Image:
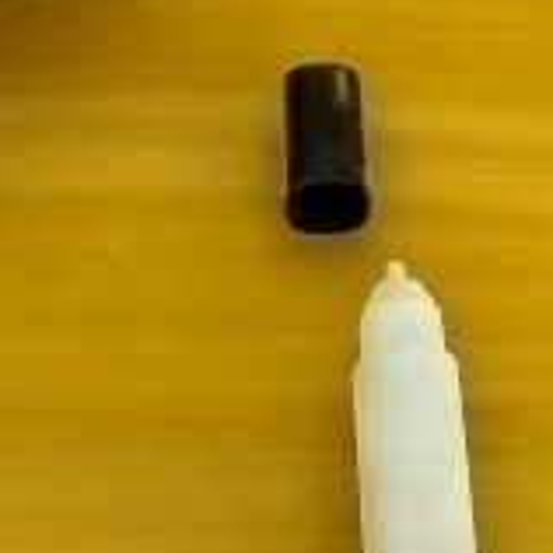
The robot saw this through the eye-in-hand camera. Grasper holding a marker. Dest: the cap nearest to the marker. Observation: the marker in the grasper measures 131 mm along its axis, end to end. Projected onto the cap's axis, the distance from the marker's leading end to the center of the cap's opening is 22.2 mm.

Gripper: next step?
Move the marker 12.3 mm left and 8.7 mm to the far side. Then slide it straight in.
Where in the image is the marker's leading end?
(394, 263)
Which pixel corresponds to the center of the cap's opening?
(327, 207)
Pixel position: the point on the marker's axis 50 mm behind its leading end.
(415, 502)
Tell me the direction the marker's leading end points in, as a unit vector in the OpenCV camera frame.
[-0.02, -0.90, 0.43]
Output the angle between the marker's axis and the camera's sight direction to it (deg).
52°
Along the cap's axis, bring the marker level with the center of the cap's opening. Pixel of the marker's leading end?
(386, 176)
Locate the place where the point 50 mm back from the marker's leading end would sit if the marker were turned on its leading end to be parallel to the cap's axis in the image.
(412, 505)
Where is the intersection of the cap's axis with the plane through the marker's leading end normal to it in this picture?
(331, 294)
